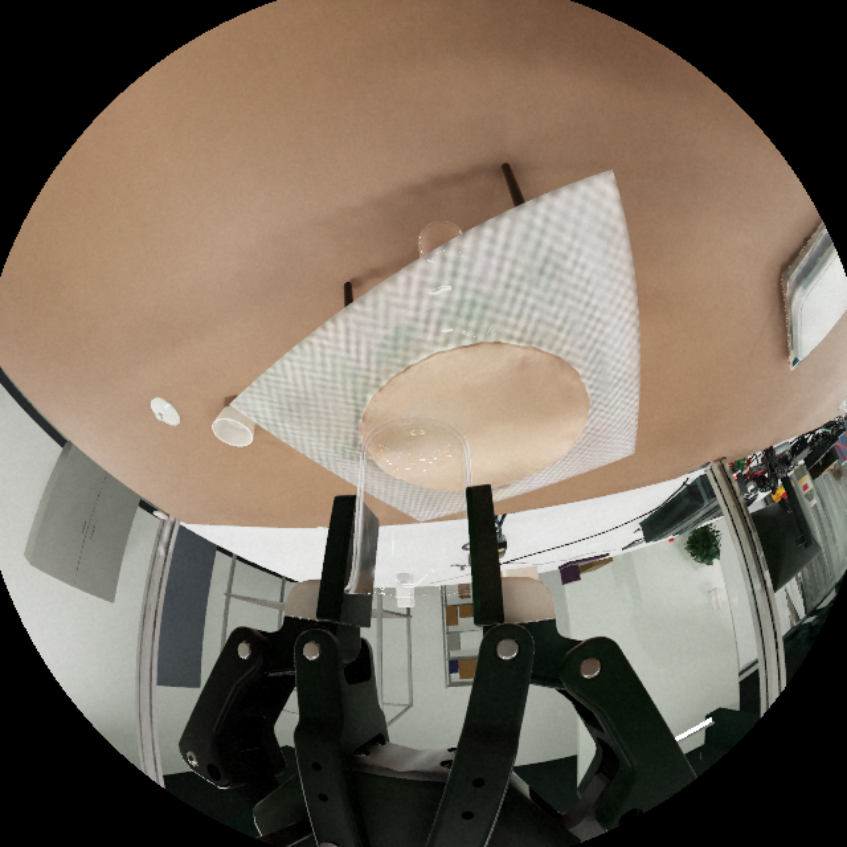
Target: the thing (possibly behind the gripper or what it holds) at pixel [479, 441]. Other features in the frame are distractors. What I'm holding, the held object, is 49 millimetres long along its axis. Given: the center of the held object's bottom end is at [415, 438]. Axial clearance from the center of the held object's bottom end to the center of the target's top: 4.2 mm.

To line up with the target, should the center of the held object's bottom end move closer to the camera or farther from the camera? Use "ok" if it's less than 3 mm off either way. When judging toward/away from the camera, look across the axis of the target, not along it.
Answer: farther
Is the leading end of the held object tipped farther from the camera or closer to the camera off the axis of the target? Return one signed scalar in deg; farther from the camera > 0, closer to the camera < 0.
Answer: -6
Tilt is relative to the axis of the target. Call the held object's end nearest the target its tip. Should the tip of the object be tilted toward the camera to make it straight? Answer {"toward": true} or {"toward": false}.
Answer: {"toward": false}
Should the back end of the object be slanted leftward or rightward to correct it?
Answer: It should be slanted rightward.
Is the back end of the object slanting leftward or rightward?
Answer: It slants leftward.
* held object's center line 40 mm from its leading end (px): [415, 563]
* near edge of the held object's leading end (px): [407, 412]
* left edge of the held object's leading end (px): [370, 441]
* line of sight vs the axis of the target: 56 degrees
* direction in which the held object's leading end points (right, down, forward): [-0.01, -0.84, 0.54]
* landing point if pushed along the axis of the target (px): [415, 428]
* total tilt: 6 degrees
